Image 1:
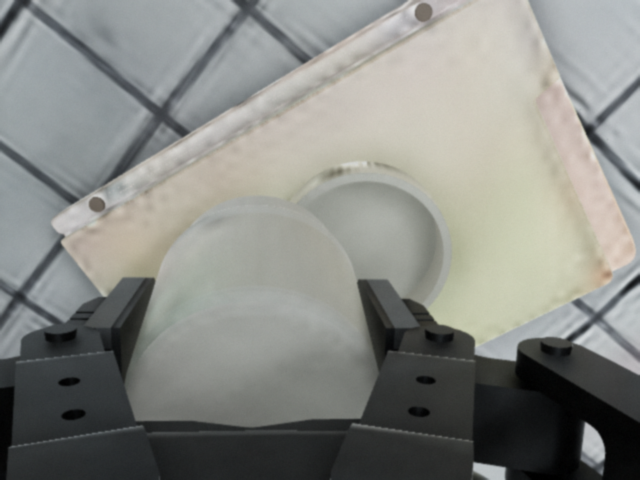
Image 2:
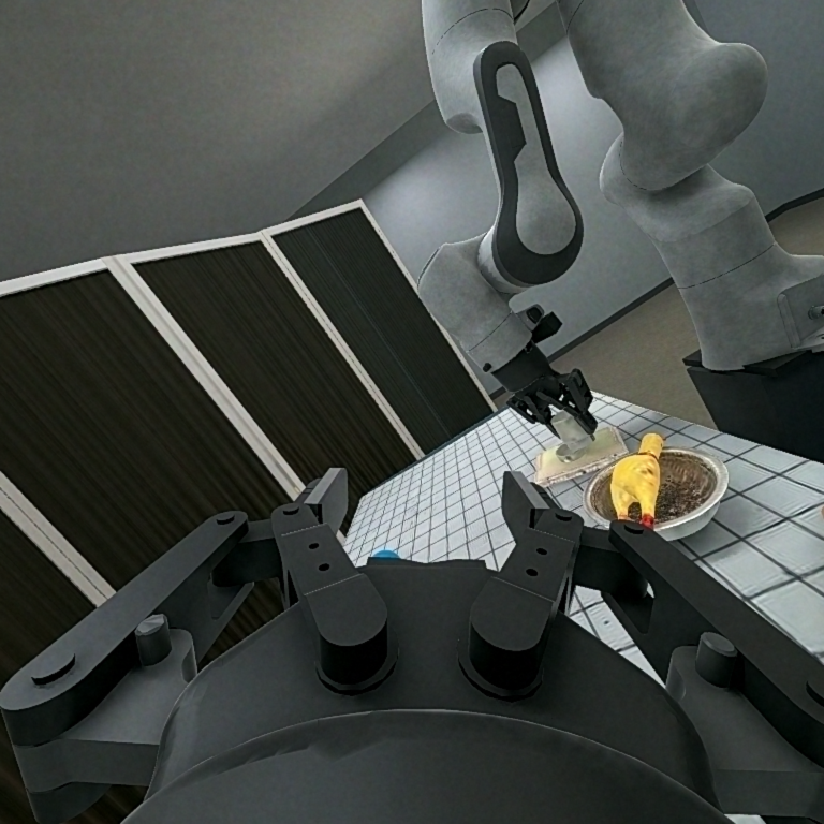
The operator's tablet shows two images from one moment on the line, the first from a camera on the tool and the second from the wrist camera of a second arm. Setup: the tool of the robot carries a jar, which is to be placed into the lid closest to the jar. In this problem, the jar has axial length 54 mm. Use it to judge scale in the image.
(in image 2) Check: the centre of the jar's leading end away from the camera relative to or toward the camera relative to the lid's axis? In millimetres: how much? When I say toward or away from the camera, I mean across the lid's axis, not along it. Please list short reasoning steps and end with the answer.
Image 2: leading end at (582, 442), lid at (568, 448)
Image 1: leading end at (258, 271), lid at (364, 257)
Let g be the gap along the axis, d the offset away from image 2's camera, and s the offset to the right in image 2
s ≈ 21.5 mm
In image 2 it looks -1.4 mm out along the axis: 0.89 g + 0.46 d - 0.01 s = -1.4
In image 1 it looks -1.3 mm out along the axis: 0.39 g + 0.8 d + 0.45 s = -1.3
Solving: g = 7.7 mm, d = -17.5 mm
Answer: 17.5 mm toward
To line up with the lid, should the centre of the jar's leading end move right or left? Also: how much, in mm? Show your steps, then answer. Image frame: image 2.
Leading end at (582, 442), lid at (568, 448)
Gap along the axis ≈ 7.5 mm
Pushed straight in, it lands at (584, 446)
Its miss has a component of 14.2 px right
Scale that way ≈ 0.66 px/mm
Offset = 14.2 / 0.66 = 21.5 mm
Answer: 21.5 mm left
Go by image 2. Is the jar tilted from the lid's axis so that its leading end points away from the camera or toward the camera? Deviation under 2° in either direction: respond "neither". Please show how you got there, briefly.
If it were straight, the jar would be seen about 63° from end-on
It's seen about 69° from end-on
Its rear end leans 69 - 63 = 6° away from the camera, so its leading end points toward the camera
Answer: Toward
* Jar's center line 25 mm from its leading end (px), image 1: (256, 324)
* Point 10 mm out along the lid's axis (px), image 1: (366, 273)
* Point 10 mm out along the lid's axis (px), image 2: (565, 443)
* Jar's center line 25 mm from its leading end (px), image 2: (574, 429)
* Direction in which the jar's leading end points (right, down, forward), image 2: [0.54, 0.84, 0.05]
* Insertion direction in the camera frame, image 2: [0.57, 0.81, 0.15]
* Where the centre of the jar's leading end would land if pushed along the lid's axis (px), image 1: (260, 260)
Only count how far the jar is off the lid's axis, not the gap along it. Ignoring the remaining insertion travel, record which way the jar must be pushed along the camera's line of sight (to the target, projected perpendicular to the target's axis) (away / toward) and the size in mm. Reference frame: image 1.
Toward, 1.0 mm
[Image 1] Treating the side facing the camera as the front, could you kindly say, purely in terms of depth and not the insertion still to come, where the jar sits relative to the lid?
Behind it
